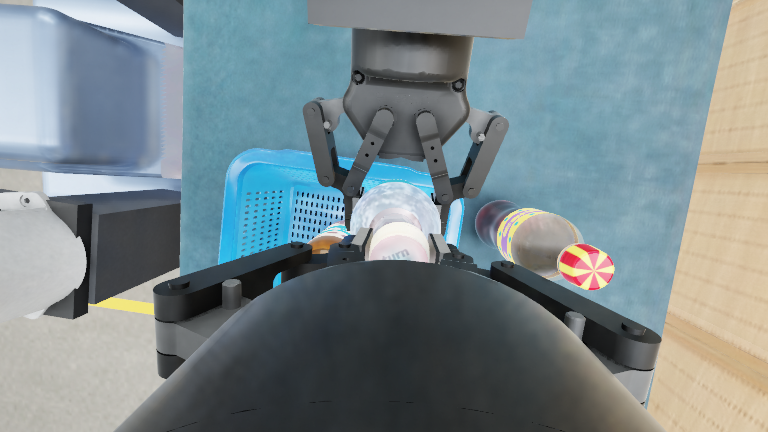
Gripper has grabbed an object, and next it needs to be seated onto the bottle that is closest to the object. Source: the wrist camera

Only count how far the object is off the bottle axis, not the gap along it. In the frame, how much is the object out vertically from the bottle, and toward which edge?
4 mm, toward the bottom edge

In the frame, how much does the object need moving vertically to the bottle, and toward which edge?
4 mm, toward the top edge

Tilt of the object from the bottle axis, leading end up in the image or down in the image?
up

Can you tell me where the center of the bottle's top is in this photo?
(395, 240)

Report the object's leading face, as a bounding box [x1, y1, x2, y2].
[370, 221, 429, 276]

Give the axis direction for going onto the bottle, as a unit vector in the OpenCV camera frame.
[0.03, -0.13, 0.99]

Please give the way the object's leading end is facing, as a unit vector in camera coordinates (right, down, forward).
[0.06, -0.28, 0.96]

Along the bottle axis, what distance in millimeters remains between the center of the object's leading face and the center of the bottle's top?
Hard to tell from nearly end-on: about 0 to 11 mm. A side view would help.

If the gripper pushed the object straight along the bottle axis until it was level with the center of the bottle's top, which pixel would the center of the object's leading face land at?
(399, 247)
